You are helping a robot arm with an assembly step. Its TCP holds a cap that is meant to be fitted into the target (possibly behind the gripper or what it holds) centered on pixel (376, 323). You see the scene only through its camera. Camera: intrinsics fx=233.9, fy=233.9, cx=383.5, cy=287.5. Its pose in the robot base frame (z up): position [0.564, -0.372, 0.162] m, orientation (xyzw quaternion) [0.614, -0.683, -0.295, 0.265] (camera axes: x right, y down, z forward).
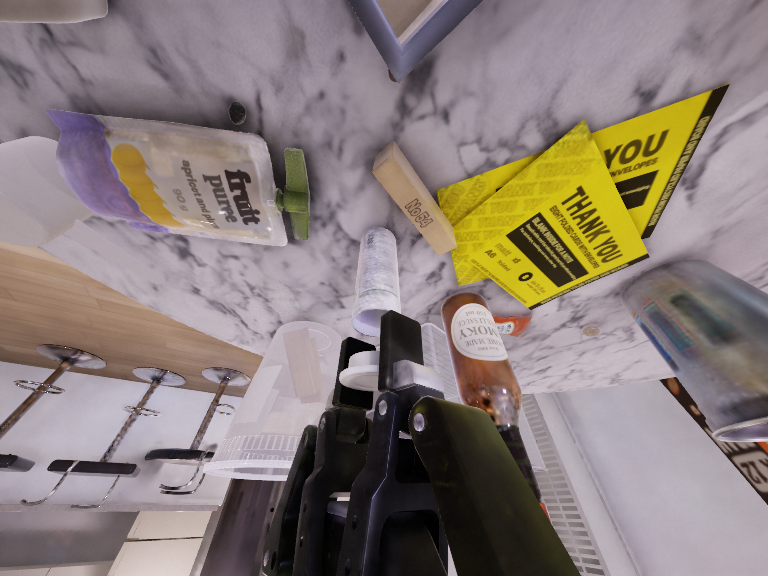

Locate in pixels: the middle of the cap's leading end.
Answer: (375, 361)
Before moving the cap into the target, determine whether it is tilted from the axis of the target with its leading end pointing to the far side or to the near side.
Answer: near side
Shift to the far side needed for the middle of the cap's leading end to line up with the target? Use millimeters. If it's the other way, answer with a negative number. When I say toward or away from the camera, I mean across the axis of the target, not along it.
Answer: 0.6
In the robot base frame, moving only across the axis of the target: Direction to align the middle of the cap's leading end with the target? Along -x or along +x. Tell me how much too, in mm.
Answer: -x, 0.6 mm
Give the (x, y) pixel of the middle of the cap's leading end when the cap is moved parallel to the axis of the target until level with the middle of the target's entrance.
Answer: (376, 323)
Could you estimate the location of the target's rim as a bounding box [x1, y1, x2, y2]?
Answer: [353, 308, 400, 336]
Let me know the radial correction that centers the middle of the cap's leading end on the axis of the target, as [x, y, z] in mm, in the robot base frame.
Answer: [-0.6, 0.1, 0.0]
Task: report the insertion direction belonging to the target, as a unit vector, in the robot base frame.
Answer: [0.00, 0.00, -1.00]
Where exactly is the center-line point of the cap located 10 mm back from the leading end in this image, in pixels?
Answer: (375, 381)
